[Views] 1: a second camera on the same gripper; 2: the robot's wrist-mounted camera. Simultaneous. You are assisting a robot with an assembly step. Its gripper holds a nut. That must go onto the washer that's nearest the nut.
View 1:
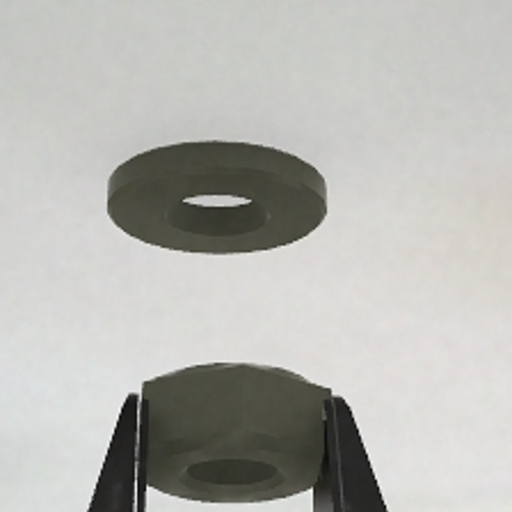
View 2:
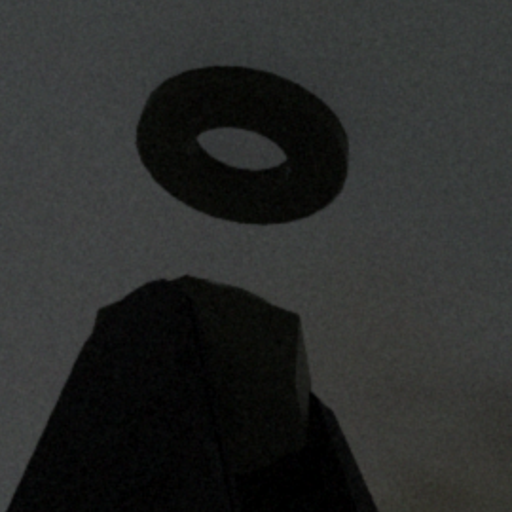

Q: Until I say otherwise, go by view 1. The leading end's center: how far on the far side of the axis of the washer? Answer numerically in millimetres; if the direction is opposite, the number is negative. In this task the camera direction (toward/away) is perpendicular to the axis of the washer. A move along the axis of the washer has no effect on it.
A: 1
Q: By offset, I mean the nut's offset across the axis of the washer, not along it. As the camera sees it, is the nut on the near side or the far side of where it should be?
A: the far side
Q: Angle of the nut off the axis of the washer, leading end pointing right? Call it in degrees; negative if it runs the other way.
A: 0.1
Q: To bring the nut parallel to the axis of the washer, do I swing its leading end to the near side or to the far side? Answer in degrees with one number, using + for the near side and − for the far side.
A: 5.4
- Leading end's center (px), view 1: (232, 394)
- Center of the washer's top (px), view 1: (217, 216)
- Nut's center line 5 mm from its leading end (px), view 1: (232, 457)
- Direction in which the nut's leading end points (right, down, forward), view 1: [-0.01, -0.88, 0.47]
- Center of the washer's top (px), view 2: (238, 162)
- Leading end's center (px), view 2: (207, 335)
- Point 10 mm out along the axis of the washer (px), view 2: (214, 269)
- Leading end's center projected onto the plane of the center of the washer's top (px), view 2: (241, 175)
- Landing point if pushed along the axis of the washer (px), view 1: (234, 220)
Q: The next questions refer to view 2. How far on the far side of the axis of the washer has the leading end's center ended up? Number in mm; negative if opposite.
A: 2
